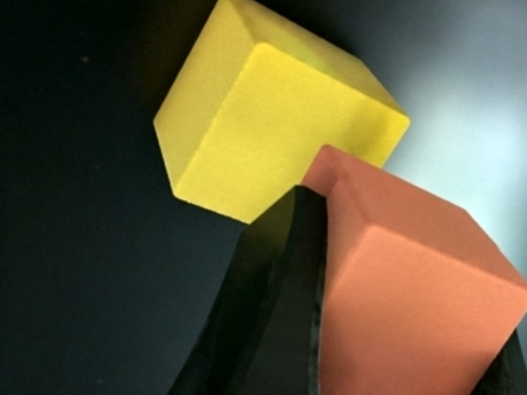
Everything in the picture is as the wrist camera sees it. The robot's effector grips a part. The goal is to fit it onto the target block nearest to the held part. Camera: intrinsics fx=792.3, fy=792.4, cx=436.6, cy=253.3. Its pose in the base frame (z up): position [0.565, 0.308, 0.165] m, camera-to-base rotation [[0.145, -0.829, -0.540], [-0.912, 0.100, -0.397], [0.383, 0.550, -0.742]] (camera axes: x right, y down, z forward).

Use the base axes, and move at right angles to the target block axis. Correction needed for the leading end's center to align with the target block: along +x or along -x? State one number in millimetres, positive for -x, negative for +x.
-12.2

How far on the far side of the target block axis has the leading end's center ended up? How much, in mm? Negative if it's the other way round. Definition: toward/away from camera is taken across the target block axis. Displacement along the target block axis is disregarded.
+14.1

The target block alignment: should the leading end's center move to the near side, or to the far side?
Near side

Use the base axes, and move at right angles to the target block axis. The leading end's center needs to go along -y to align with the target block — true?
No

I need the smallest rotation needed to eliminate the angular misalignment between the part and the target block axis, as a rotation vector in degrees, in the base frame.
[3, -6, 0]

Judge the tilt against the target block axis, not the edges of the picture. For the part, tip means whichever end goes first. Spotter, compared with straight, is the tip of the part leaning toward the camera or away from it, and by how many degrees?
Away from the camera, 6°

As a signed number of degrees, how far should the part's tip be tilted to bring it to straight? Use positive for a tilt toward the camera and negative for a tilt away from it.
+6°

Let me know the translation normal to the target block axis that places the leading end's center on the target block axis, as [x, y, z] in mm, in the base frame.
[12.2, 7.0, 0.0]
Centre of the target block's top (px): (296, 156)
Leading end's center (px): (353, 254)
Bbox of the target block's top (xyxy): [168, 36, 415, 253]
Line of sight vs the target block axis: 31°
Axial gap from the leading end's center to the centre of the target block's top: 17.4 mm
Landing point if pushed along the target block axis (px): (327, 207)
